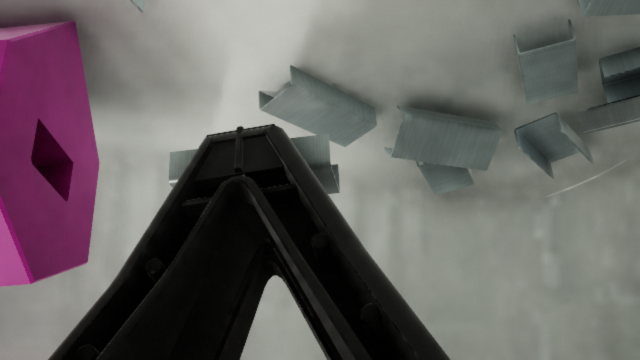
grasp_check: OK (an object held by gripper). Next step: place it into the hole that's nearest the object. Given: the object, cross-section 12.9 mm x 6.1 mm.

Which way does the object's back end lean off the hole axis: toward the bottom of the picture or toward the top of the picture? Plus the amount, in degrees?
Up, 1.3°
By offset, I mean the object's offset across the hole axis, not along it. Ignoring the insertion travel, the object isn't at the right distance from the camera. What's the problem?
It's too close to the camera.
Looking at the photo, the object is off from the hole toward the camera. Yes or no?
Yes
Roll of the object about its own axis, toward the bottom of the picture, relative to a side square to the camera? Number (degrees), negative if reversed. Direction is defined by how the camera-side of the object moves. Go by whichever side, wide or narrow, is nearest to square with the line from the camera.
-25.8
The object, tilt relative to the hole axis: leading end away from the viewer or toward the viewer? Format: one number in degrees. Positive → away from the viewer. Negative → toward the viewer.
4.6
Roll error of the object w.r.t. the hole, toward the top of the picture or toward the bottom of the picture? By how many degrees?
Down, 4.6°
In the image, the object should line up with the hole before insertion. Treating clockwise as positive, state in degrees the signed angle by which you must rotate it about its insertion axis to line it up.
+4.6°
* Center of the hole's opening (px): (53, 162)
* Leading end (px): (181, 182)
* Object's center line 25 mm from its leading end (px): (313, 167)
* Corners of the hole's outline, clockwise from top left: (38, 117), (73, 162), (67, 203), (30, 161)
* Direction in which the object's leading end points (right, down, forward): [-0.99, 0.11, 0.12]
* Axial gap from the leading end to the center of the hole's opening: 24.9 mm
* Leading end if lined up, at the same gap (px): (181, 150)
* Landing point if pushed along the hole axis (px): (51, 193)
